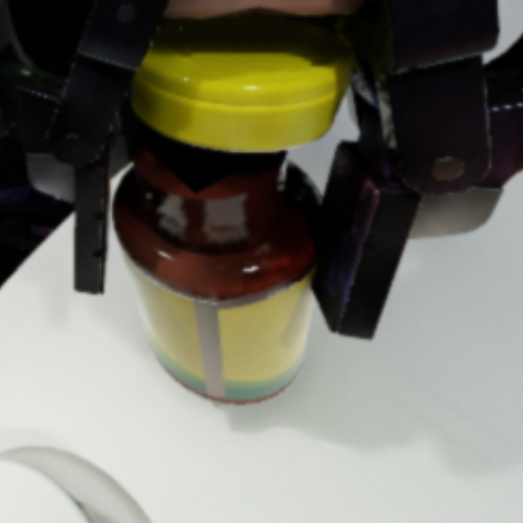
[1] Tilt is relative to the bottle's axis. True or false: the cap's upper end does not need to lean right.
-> true
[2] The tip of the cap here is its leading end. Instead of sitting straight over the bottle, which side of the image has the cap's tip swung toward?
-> Left
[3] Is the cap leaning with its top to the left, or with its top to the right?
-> Top to the right
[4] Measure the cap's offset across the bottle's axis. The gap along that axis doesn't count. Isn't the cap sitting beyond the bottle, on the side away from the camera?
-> Yes
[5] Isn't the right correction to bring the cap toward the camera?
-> Yes
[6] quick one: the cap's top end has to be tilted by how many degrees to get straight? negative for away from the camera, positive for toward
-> +14°
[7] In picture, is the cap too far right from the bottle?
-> Yes
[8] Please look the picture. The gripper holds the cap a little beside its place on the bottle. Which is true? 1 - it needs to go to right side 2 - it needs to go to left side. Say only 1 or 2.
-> 2
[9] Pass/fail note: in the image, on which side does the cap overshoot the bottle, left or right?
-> Right
